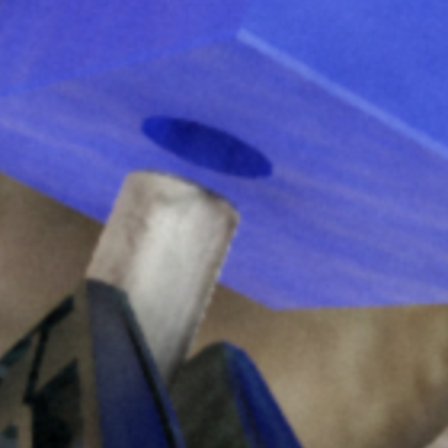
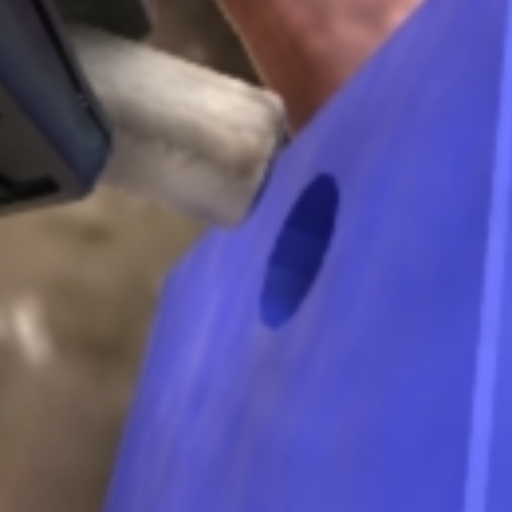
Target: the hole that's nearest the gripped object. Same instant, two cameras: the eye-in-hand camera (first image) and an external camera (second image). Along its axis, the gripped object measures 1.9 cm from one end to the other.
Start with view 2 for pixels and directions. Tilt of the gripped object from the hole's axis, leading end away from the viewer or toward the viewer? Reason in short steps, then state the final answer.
If it were straight, the gripped object would be seen about 76° from end-on
It's seen about 78° from end-on
Its tail end leans 78 - 76 = 2° away from the viewer, so its leading end points toward the viewer
Final answer: toward

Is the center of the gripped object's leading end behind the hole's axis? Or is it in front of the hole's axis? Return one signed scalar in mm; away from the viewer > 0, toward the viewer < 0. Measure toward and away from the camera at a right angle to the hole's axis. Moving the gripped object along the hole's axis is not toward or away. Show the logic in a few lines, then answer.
View 2: leading end at [260, 166], hole at [297, 250]
View 1: leading end at [186, 189], hole at [206, 147]
Let g be the gap along the axis, d the offset away from view 2's camera, and s the offset downward in view 2
s ≈ -4.4 mm
In view 2 it looks 4.4 mm out along the axis: 0.95 g + 0.3 d + 0.01 s = 4.4
In view 1 it looks -0.4 mm across the axis (right is positive): -0.86 d + 0.51 s = -0.4
Solving: g = 5.4 mm, d = -2.1 mm
Final answer: -2.1
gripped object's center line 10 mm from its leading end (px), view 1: [141, 305]
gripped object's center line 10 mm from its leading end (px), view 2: [122, 116]
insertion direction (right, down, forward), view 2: [0.92, 0.38, 0.10]
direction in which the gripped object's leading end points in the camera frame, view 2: [0.94, 0.34, 0.05]
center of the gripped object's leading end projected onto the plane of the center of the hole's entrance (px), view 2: [330, 195]
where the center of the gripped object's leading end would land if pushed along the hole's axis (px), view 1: [208, 130]
